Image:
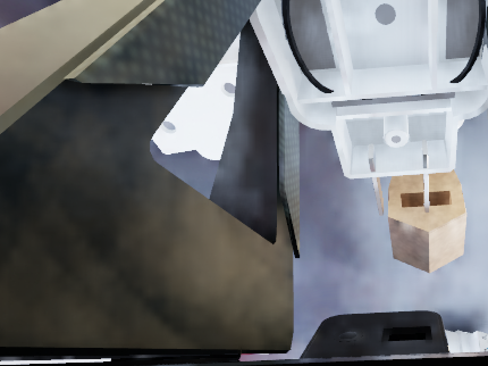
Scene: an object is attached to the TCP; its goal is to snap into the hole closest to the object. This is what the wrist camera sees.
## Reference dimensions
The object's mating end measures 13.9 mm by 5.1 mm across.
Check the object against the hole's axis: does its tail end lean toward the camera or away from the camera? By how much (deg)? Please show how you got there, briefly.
If it were straight, the object would be seen about 44° from end-on
It's seen about 38° from end-on
Its tail end leans 44 - 38 = 6° toward the camera, so its leading end points away from the camera
Final answer: toward, 6°

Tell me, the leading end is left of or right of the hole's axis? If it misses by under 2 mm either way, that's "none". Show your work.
Leading end at (403, 207), hole at (425, 199)
Gap along the axis ≈ 1.0 mm
Pushed straight in, it lands at (404, 209)
Its miss has a component of 22.2 px left
Scale that way ≈ 3.51 px/mm
Offset = 22.2 / 3.51 = 6.3 mm
Final answer: left

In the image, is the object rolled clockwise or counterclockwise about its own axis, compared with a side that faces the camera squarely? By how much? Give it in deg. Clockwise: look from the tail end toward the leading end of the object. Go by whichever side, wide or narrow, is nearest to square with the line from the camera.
clockwise, 3°

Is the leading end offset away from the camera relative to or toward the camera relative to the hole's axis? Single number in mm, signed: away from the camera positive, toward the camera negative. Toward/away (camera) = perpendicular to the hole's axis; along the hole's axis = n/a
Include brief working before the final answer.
Leading end at (403, 207), hole at (425, 199)
Gap along the axis ≈ 1.0 mm
Pushed straight in, it lands at (404, 209)
Its miss has a component of 9.6 px toward the camera
Scale that way ≈ 2.5 px/mm
Offset = 9.6 / 2.5 = 3.8 mm
Final answer: -3.8

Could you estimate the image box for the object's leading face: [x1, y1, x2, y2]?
[379, 198, 429, 216]

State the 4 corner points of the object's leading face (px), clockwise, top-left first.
(379, 202), (428, 198), (429, 213), (379, 216)
